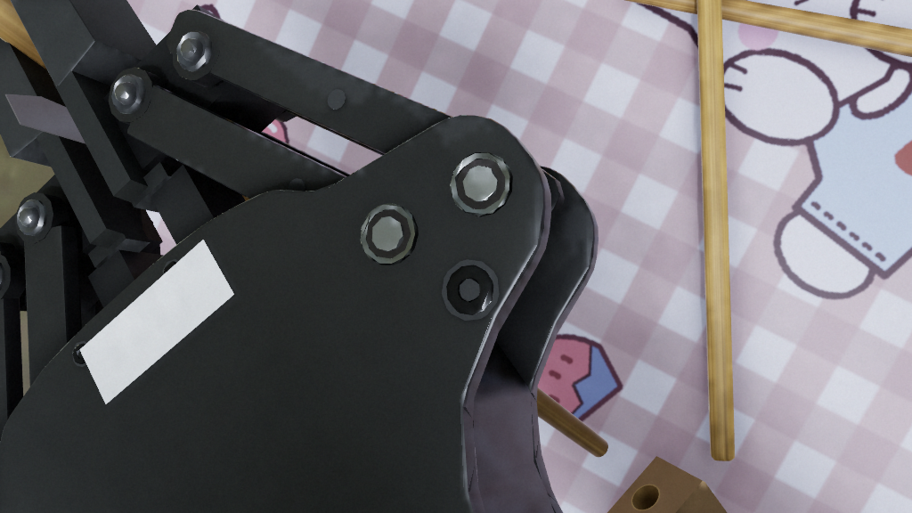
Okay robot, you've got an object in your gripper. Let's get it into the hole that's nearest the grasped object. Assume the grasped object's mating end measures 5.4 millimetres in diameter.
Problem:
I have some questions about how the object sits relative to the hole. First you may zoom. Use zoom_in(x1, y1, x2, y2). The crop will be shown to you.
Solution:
zoom_in(540, 313, 740, 513)
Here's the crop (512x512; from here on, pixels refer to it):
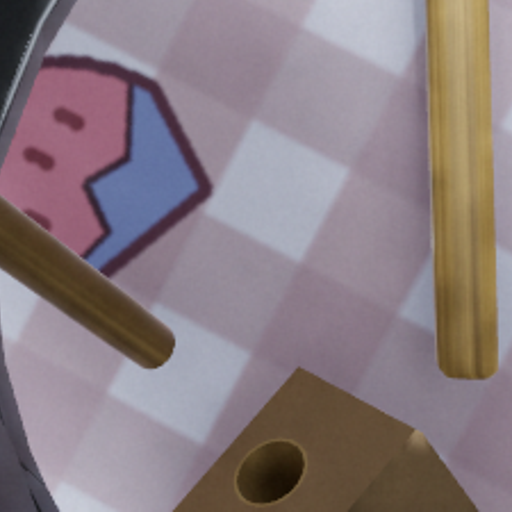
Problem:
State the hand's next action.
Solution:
Swing the object's rear end 9° to the right and 16° further from the camera, pivoting on its leading end. Shift the object 1.3 mm to the right and 7.1 mm nearer to the camera. Then guide it straight in.
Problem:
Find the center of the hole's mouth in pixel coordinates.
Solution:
x=270, y=472
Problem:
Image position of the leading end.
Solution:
x=158, y=349
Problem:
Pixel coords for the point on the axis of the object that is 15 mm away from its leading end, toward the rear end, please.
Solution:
x=81, y=293
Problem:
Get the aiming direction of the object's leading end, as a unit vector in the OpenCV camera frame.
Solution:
[0.61, 0.52, 0.60]
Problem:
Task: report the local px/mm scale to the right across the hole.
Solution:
9.8
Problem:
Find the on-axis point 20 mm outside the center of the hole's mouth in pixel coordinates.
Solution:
x=172, y=346
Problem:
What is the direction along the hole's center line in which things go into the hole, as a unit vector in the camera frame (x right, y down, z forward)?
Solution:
[0.57, 0.73, 0.37]
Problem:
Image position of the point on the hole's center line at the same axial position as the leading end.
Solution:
x=197, y=378
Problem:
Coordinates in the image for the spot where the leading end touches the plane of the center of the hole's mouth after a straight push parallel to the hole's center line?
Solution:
x=230, y=441
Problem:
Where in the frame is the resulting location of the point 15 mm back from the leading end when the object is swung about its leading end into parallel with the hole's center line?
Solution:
x=82, y=253
